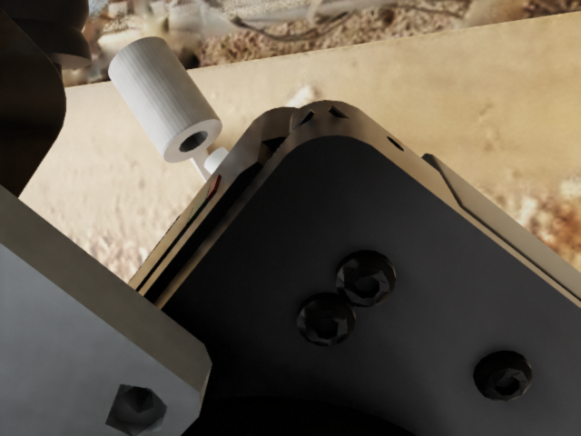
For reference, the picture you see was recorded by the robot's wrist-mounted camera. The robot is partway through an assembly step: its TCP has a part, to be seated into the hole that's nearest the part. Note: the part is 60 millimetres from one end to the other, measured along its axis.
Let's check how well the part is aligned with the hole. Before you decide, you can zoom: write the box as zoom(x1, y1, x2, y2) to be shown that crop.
zoom(150, 110, 250, 210)
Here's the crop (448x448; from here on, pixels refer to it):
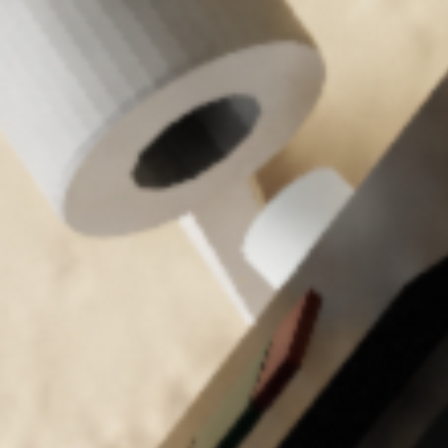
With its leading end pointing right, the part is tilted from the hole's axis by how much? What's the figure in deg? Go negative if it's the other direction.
-10
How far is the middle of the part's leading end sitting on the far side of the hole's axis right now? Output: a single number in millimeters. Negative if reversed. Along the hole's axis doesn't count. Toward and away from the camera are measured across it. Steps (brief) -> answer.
Leading end at (290, 214), hole at (196, 142)
Gap along the axis ≈ 5.7 mm
Pushed straight in, it lands at (243, 145)
Its miss has a component of 27.6 px to the far side
Scale that way ≈ 6.24 px/mm
Offset = 27.6 / 6.24 = 4.4 mm
Final answer: 4.4
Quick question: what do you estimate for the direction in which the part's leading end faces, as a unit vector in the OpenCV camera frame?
[-0.69, -0.69, 0.21]
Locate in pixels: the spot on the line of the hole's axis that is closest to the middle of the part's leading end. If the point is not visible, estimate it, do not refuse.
(244, 213)
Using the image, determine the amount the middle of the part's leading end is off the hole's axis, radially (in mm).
5.0 mm
